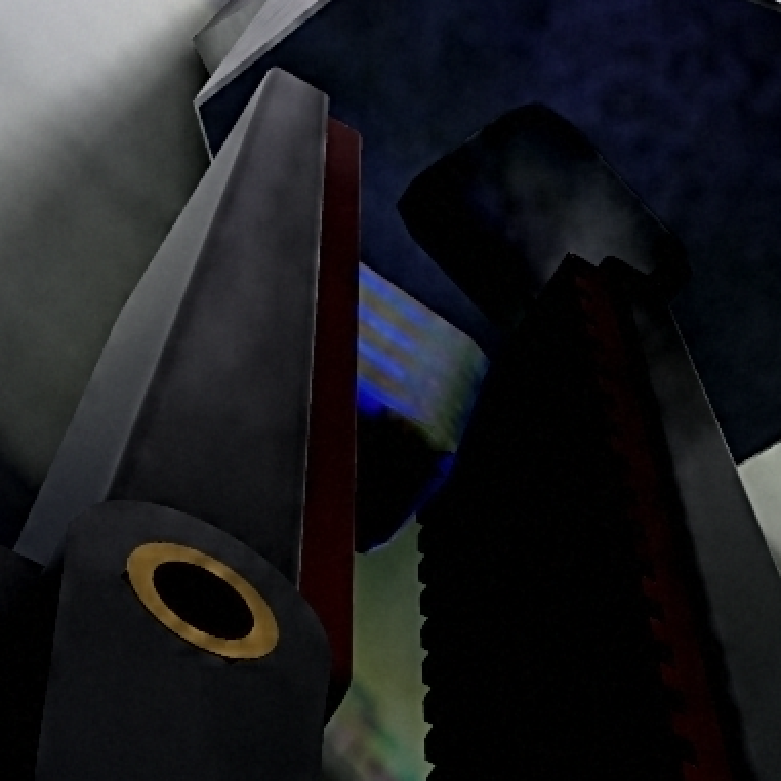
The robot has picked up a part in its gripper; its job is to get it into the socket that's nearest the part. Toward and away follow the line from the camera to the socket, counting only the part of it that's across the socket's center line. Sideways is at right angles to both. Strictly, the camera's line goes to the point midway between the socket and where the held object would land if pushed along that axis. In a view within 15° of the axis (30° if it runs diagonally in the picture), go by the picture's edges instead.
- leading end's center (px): [365, 345]
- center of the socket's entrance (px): [543, 239]
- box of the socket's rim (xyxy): [379, 86, 709, 382]
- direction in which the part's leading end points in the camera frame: [0.20, -0.46, 0.86]
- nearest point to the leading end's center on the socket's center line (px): [500, 357]
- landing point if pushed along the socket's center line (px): [420, 229]
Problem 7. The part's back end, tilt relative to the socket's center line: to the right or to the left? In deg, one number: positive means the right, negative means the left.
0
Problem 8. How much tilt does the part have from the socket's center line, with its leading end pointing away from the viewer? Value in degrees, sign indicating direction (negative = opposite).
-1
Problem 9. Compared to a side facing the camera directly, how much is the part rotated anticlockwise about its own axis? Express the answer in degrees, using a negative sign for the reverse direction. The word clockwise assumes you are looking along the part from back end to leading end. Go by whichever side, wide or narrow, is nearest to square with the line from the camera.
-11
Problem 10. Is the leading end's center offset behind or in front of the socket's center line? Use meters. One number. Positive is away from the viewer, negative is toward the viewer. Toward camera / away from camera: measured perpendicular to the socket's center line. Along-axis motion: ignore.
0.0037
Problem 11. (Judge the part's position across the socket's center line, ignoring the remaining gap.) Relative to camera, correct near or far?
Near
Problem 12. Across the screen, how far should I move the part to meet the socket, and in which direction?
9.6 mm to the right
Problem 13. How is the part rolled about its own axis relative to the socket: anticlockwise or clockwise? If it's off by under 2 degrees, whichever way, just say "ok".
anticlockwise
